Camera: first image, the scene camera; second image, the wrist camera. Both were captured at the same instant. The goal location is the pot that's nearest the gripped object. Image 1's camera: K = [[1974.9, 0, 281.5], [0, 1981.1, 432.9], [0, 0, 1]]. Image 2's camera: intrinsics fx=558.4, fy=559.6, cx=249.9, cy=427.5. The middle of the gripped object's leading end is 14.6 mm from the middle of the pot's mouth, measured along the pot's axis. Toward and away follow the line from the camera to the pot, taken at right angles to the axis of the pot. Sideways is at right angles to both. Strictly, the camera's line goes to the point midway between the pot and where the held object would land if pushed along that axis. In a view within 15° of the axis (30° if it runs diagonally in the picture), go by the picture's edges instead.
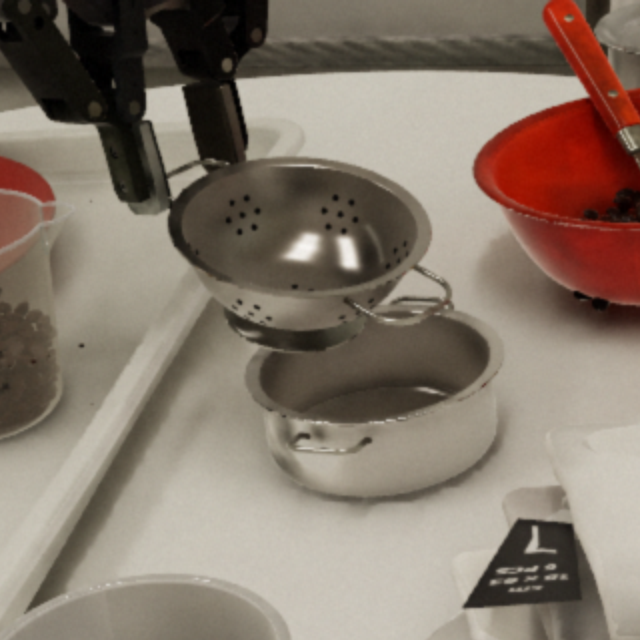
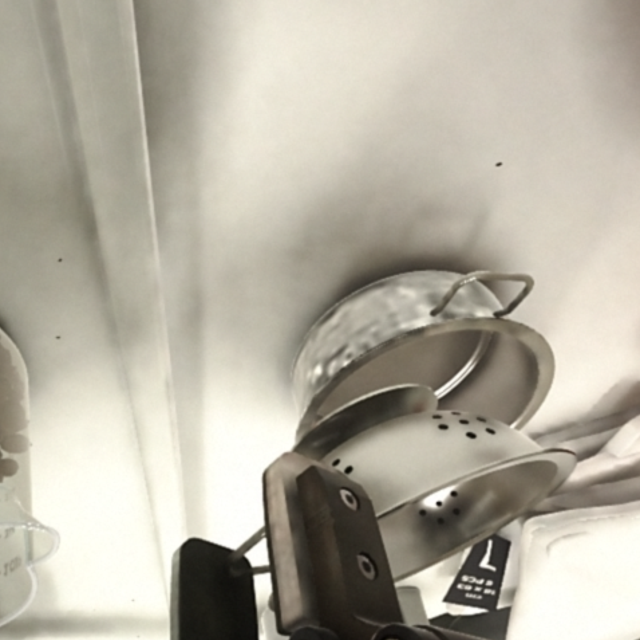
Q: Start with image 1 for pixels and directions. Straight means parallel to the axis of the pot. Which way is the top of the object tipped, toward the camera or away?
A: toward
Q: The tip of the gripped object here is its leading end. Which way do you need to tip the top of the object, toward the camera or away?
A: away
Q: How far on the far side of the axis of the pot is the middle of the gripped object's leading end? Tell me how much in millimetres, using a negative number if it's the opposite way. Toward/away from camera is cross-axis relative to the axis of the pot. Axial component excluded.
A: +22.4
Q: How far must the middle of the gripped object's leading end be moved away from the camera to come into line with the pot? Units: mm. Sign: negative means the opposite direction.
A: -22.4
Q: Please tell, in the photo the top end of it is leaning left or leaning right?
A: right
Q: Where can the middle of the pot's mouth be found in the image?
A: (373, 360)
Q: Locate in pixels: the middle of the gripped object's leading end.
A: (295, 311)
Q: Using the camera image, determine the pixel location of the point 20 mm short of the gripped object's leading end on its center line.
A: (297, 268)
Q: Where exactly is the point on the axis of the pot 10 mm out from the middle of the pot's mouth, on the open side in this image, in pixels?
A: (370, 337)
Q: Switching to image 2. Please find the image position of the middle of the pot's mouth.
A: (422, 420)
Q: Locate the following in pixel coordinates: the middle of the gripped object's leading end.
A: (360, 437)
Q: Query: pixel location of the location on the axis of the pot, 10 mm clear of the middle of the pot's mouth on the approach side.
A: (432, 440)
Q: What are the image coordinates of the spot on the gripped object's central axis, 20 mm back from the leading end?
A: (388, 487)
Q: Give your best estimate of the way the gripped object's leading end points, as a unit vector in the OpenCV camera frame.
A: [-0.37, -0.80, 0.47]
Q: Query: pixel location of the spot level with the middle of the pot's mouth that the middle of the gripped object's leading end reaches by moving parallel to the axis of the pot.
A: (348, 405)
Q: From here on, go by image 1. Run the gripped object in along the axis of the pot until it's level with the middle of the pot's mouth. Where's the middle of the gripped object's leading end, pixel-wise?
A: (300, 344)
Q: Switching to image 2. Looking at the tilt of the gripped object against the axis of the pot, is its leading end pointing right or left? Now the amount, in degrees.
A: 7.3 degrees left
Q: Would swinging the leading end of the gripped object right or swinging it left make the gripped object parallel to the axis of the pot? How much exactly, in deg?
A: 7.3 degrees right
